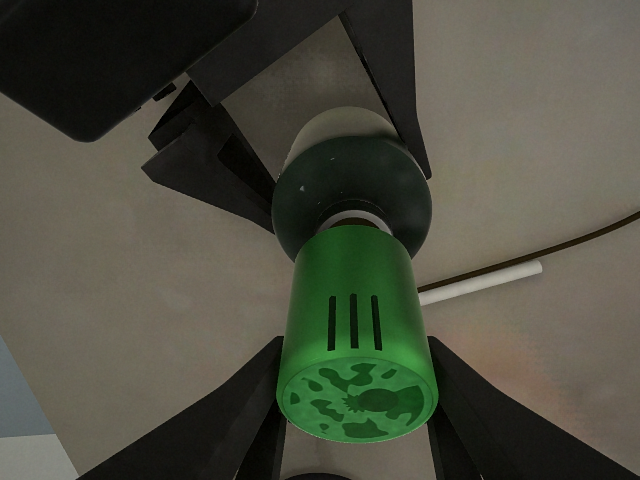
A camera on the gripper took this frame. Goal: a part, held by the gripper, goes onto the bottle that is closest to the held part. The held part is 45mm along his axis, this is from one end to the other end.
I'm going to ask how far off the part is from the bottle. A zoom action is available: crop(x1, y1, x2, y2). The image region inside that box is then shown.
crop(200, 50, 550, 400)
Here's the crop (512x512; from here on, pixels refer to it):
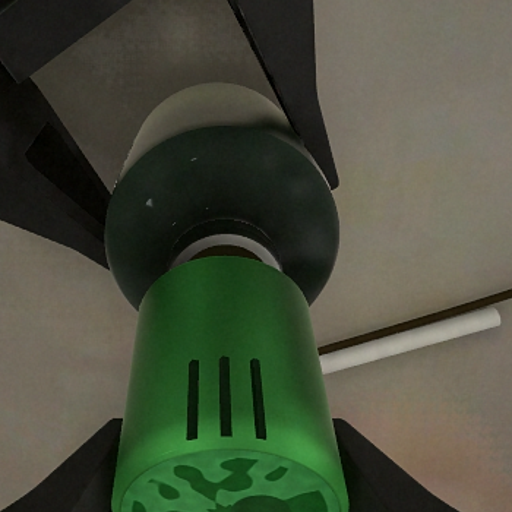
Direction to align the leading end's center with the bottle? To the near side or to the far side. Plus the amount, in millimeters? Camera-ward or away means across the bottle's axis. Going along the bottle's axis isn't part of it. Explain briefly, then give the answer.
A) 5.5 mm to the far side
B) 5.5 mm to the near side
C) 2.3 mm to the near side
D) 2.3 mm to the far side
Leading end at (223, 324), bottle at (224, 290)
Gap along the axis ≈ 5.4 mm
Pushed straight on, it lands at (222, 312)
Its miss has a component of 22.3 px to the far side
Scale that way ≈ 4.04 px/mm
Offset = 22.3 / 4.04 = 5.5 mm
=> B
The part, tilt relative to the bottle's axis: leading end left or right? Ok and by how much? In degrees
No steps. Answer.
1° right
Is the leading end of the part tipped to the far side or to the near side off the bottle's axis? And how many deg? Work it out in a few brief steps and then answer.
If it were straight, the part would be seen about 30° from end-on
It's seen about 41° from end-on
Its back end leans 41 - 30 = 11° to the far side, so its leading end points to the near side
=> 11° to the near side
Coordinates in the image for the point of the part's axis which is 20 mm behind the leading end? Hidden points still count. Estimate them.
(225, 395)
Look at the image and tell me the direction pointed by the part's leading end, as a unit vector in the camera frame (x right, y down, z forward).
[0.04, -0.60, 0.80]
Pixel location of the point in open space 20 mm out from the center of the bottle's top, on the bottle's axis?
(228, 337)
